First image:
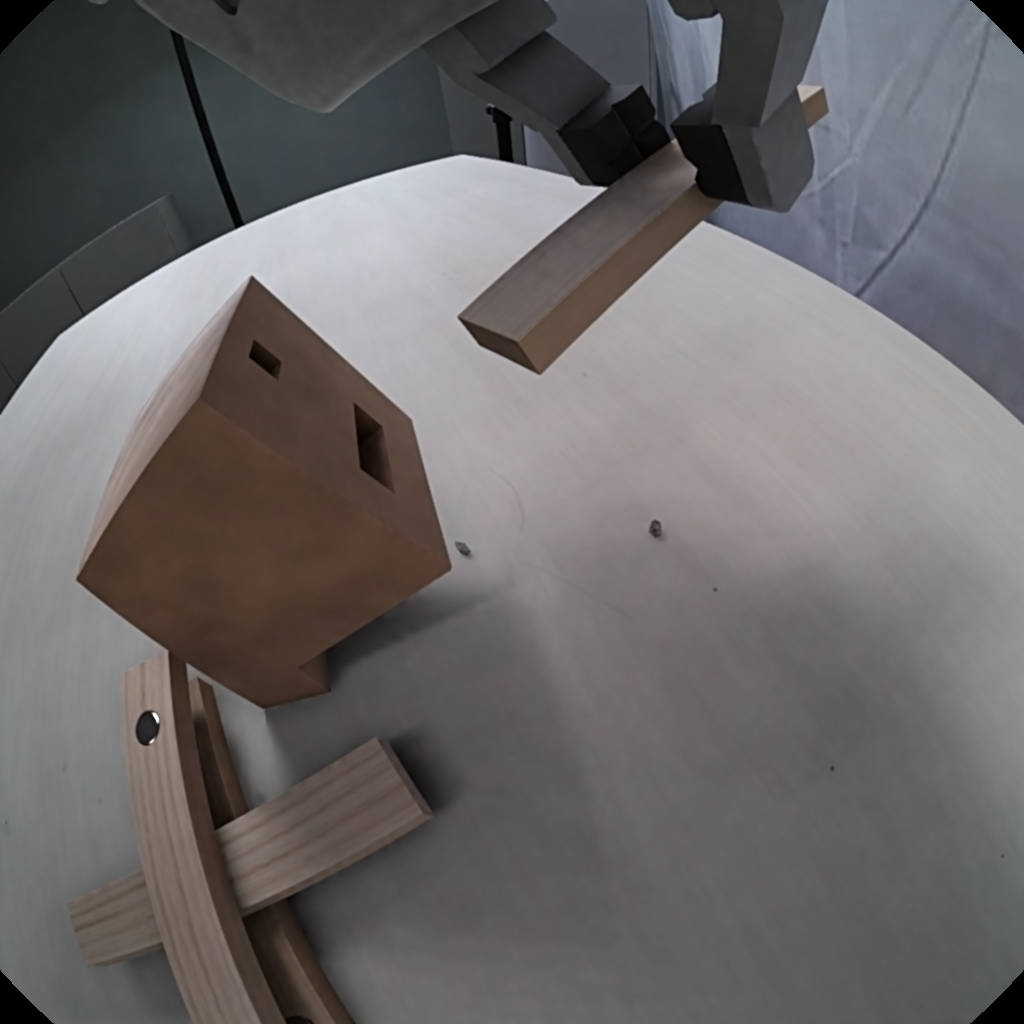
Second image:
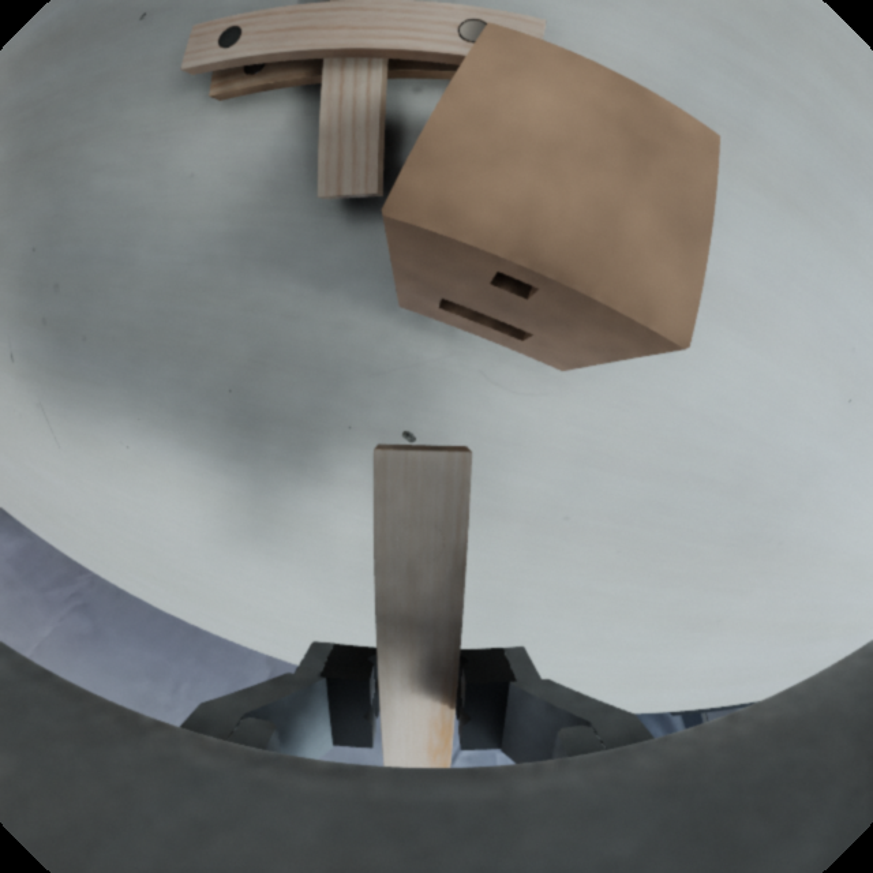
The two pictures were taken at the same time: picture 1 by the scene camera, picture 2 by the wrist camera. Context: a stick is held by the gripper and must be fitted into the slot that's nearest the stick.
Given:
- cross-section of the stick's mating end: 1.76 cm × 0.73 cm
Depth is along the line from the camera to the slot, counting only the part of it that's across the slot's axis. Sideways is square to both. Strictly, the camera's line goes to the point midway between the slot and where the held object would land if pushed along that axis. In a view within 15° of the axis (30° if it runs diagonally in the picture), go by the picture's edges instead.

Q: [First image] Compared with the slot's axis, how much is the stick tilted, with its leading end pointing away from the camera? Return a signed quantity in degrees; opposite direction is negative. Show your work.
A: If it were straight, the stick would be seen about 87° from end-on
It's seen about 104° from end-on
Its tail end leans 104 - 87 = 17° further from the camera, so its leading end points nearer to the camera
So: -17
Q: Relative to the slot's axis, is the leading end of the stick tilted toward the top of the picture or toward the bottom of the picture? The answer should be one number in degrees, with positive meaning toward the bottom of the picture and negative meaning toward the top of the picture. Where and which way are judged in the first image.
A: +9
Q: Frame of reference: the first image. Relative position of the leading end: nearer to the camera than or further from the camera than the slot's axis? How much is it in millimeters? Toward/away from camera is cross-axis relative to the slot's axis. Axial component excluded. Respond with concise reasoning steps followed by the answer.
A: The first image: leading end at (495, 344), slot at (372, 445)
The second image: leading end at (422, 447), slot at (484, 320)
Let g be the gap along the axis, d the offset away from the first image's camera, and s the offset downward in the first image
s ≈ -1.1 mm
In the first image it looks 23.6 mm out along the axis: 0.93 g + 0.37 d = 23.6
In the second image it looks -2.4 mm across the axis (right is positive): 0.79 d - 0.61 s = -2.4
Solving: g = 26.9 mm, d = -3.9 mm
So: 3.9 mm nearer
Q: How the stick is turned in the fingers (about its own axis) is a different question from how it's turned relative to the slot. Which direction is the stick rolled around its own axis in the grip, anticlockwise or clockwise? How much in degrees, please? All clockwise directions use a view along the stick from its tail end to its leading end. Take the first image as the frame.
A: 1 degree clockwise
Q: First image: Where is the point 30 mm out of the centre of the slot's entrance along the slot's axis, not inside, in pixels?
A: (515, 338)
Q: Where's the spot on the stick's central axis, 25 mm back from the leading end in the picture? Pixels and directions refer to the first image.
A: (601, 247)
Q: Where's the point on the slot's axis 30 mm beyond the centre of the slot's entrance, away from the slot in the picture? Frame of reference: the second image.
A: (430, 464)
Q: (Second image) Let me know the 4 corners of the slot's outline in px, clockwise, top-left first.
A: (440, 297), (533, 335), (522, 341), (438, 307)
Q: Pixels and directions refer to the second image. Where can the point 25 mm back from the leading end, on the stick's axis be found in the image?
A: (419, 571)
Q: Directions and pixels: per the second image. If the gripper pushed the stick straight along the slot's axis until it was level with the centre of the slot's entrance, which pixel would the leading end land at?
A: (473, 311)
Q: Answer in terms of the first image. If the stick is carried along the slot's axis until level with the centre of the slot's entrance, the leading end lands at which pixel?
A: (361, 445)
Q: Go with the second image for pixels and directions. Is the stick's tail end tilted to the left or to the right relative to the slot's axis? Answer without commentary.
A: Right
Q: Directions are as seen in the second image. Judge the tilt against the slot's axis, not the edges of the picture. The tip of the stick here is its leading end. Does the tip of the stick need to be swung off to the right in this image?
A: Yes.
